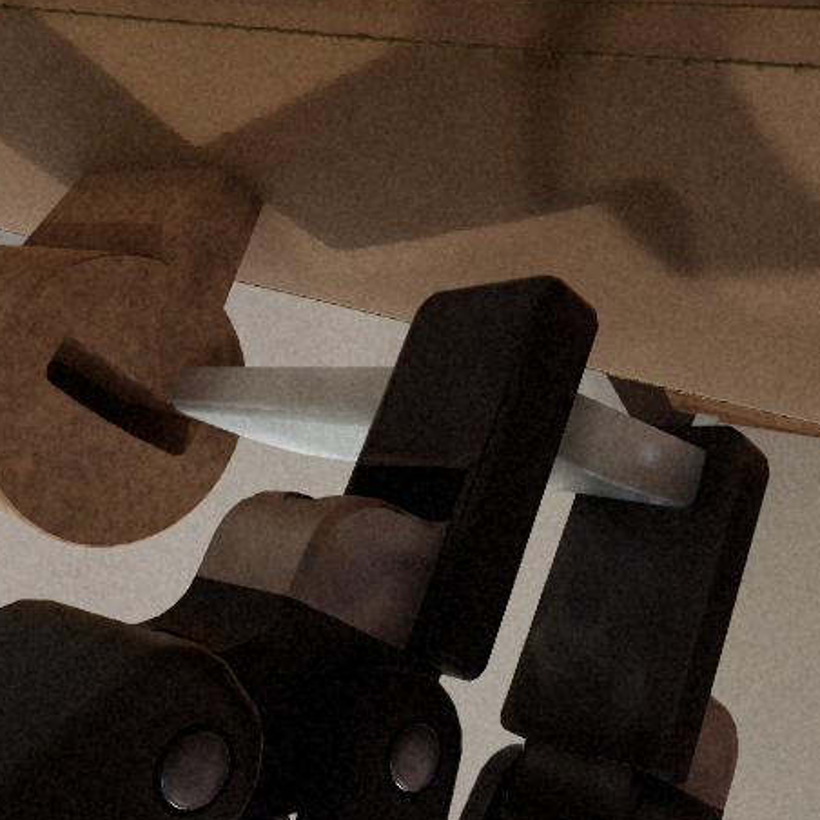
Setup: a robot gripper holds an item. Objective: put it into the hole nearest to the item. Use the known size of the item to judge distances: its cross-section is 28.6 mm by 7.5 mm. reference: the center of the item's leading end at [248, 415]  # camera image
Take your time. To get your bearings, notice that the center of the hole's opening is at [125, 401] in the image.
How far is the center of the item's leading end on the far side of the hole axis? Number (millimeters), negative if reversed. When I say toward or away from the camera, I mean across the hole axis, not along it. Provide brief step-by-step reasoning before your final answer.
Leading end at [248, 415], hole at [125, 401]
Gap along the axis ≈ 5.9 mm
Pushed straight in, it lands at [229, 410]
Its miss has a component of 102.1 px away from the camera
Scale that way ≈ 5.07 px/mm
Offset = 102.1 / 5.07 = 20.1 mm
=> 20.1
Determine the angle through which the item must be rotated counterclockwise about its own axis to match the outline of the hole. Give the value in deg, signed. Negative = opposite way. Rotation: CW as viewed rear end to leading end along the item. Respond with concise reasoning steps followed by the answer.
Across its leading end, its midline runs from [242, 436] to [255, 394]
Matched to the hole, that would run from [238, 434] to [258, 396]
So it's rolled about 10° counterclockwise
=> -10
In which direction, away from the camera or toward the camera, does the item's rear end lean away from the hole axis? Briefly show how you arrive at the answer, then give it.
Leading end at [248, 415]
50 mm back along its center line: [405, 428]
If it were straight, that would be at [458, 463]
The difference has a component of 53.5 px toward the camera
At about 5.02 px/mm, that's 53.5 / 5.02 = 10.7 mm
Its rear end leans asin(10.7 / 50) = 12° that way, so its leading end points away from the camera
=> toward
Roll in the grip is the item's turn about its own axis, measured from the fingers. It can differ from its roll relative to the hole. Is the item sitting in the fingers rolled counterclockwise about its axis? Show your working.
Across its leading end, its midline runs from [242, 436] to [255, 394]
Square in the fingers, that would run from [238, 434] to [258, 396]
So it's rolled about 10° counterclockwise
=> yes
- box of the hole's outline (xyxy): [47, 333, 200, 454]
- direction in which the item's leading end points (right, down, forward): [-0.57, 0.00, 0.82]
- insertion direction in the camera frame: [-0.71, -0.10, 0.69]
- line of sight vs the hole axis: 30°
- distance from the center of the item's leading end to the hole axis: 20.3 mm
